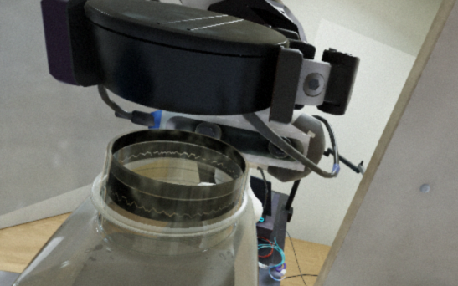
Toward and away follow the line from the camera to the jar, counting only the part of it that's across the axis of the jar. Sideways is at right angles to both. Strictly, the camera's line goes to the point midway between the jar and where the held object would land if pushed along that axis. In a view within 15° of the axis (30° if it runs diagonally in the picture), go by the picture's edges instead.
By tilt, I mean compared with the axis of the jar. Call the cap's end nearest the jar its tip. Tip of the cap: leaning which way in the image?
Right

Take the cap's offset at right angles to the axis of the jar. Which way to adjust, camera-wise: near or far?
Far.

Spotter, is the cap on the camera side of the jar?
Yes

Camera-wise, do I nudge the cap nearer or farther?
farther

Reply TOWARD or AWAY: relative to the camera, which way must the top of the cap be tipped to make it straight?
AWAY

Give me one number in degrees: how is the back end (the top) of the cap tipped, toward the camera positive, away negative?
+7°

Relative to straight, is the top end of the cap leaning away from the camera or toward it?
It leans 7 degrees toward the camera.
